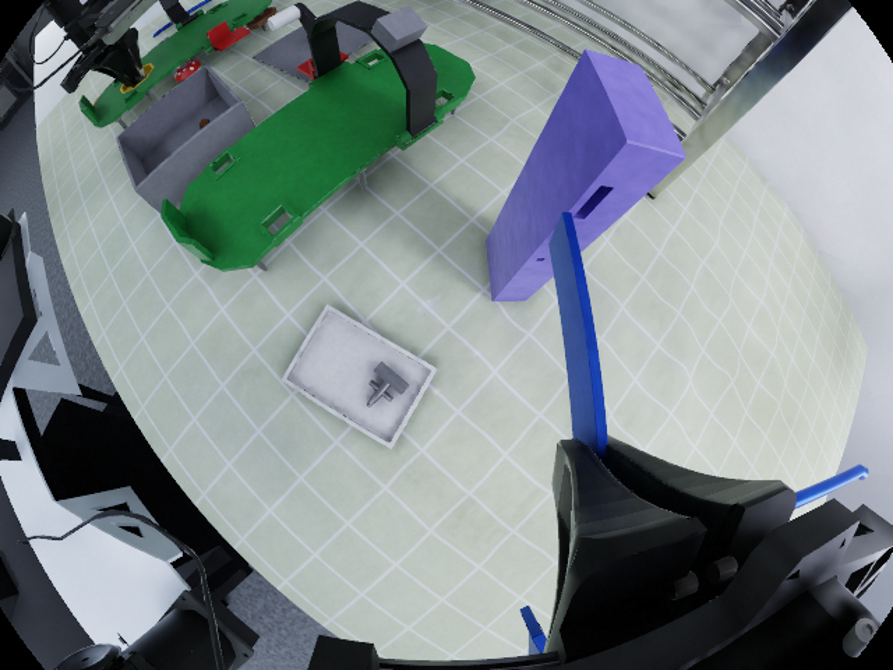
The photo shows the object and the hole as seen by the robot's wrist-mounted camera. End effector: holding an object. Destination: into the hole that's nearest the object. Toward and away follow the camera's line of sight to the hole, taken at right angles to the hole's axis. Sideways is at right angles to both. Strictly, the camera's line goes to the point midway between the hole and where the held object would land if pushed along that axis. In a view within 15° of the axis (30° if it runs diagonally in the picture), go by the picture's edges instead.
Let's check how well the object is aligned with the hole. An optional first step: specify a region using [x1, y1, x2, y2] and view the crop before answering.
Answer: [440, 140, 740, 440]
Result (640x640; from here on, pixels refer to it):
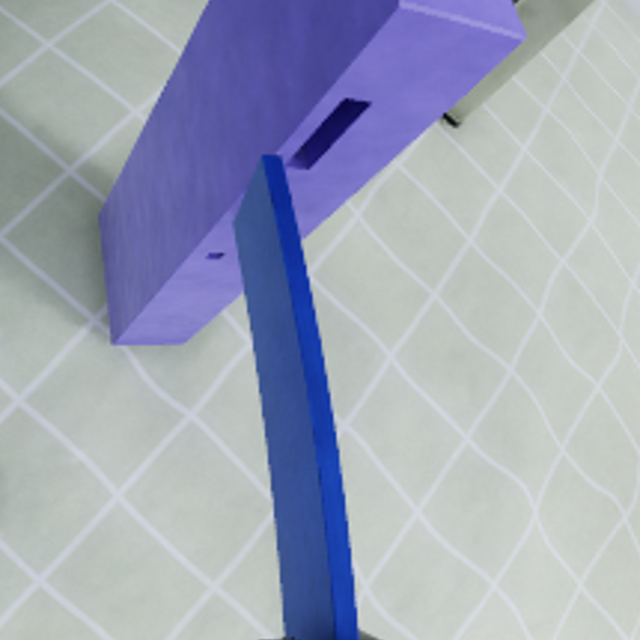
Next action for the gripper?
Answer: Swing the object's back end 7° away from the viewer, pivoting on its leading end. Roll it 8° clockwise, as seen from its back end. Shift the object 15.7 mm to the right and 4.0 mm toward the viewer. Then slide it straight in.
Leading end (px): x=255, y=190
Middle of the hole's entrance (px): x=325, y=136
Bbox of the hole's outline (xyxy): [282, 97, 372, 169]
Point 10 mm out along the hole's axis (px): x=336, y=182
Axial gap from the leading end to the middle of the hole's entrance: 6.7 mm
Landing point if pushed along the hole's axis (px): x=249, y=160
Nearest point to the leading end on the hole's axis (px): x=333, y=167
